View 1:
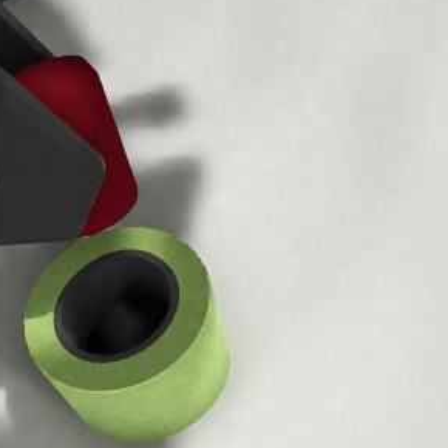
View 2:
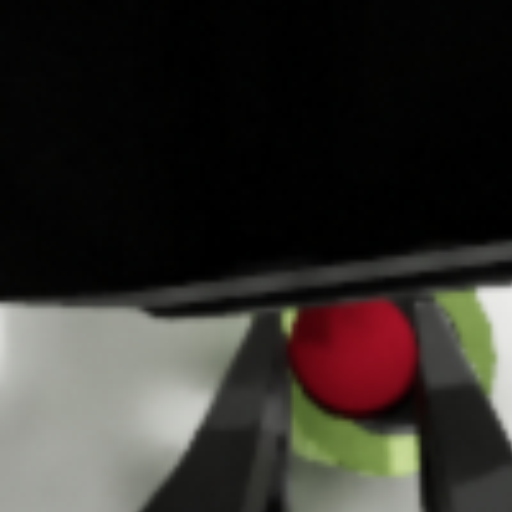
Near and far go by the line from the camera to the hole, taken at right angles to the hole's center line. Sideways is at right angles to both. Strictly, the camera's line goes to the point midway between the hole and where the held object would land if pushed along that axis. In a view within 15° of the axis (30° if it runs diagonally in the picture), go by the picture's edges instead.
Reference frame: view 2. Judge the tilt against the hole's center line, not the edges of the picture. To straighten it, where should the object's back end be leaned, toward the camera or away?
It should be leaned away from the camera.
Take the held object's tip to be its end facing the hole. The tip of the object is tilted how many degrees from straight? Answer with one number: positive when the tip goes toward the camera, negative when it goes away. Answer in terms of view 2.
-14°
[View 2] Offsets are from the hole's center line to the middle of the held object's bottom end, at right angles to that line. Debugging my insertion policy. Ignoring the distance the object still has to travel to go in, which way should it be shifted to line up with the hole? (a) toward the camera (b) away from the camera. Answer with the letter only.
b
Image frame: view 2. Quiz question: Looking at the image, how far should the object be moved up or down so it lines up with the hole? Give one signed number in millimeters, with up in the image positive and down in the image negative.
-0.8 mm
